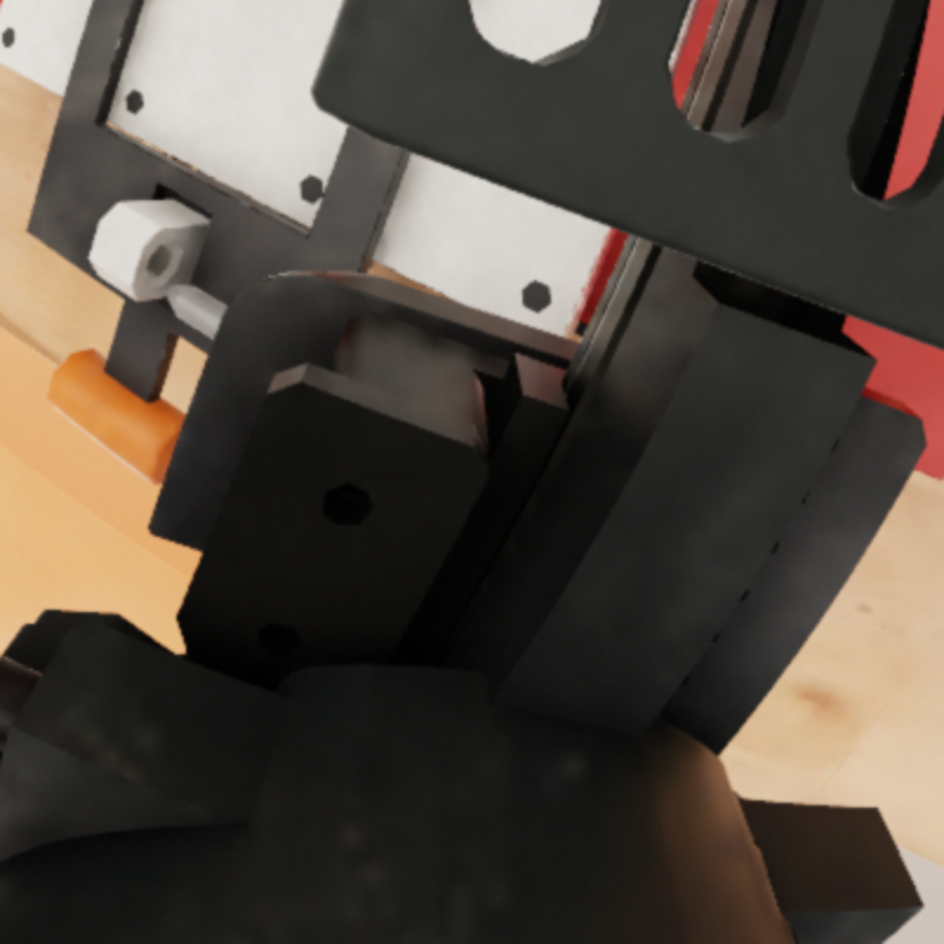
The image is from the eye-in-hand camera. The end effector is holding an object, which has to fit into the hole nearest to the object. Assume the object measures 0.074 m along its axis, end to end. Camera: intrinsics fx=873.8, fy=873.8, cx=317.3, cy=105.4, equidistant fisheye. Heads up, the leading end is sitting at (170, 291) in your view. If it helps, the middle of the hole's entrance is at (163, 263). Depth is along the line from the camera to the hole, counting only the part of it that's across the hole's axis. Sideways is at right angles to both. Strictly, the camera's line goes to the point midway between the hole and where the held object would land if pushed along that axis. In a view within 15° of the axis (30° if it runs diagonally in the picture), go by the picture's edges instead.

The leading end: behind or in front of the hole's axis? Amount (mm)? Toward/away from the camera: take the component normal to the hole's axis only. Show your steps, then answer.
Leading end at (170, 291), hole at (163, 263)
Gap along the axis ≈ 5.7 mm
Pushed straight in, it lands at (148, 277)
Its miss has a component of 5.1 px toward the viewer
Scale that way ≈ 2.84 px/mm
Offset = 5.1 / 2.84 = 1.8 mm
=> in front, 1.8 mm
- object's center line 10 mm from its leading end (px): (209, 316)
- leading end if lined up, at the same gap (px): (185, 276)
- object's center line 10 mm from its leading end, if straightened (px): (210, 316)
